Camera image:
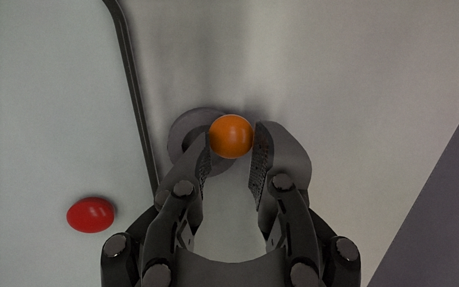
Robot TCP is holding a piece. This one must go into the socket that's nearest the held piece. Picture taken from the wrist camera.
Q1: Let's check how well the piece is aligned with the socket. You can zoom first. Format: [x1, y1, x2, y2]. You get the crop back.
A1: [140, 50, 300, 210]
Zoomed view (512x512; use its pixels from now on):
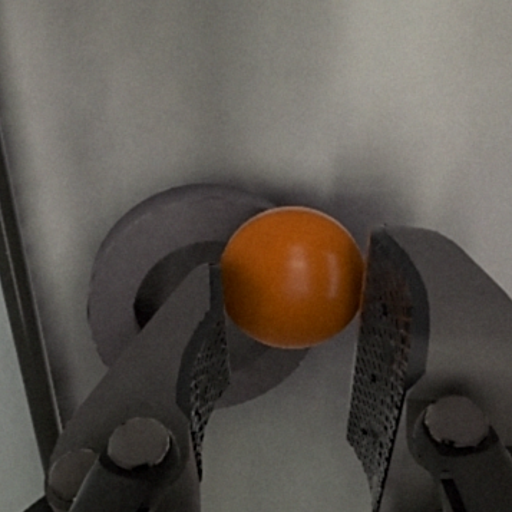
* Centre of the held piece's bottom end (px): [291, 271]
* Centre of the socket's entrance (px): [211, 312]
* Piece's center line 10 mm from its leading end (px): [292, 290]
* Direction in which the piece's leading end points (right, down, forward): [0.00, -0.41, 0.91]
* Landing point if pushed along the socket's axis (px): [285, 260]
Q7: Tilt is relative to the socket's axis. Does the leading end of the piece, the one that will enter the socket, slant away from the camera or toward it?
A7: away
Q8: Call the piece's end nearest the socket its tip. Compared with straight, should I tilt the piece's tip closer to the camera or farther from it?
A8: Closer to the camera.
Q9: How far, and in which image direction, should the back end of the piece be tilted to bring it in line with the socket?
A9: 12° to the right
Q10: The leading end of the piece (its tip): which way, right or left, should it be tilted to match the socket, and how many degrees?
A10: Left, 12°
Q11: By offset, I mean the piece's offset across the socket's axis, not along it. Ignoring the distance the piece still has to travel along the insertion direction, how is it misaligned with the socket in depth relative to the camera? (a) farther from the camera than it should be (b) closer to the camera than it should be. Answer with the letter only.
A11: b
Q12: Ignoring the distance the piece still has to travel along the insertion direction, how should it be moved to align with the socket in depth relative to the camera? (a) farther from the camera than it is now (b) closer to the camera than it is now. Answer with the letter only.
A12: a
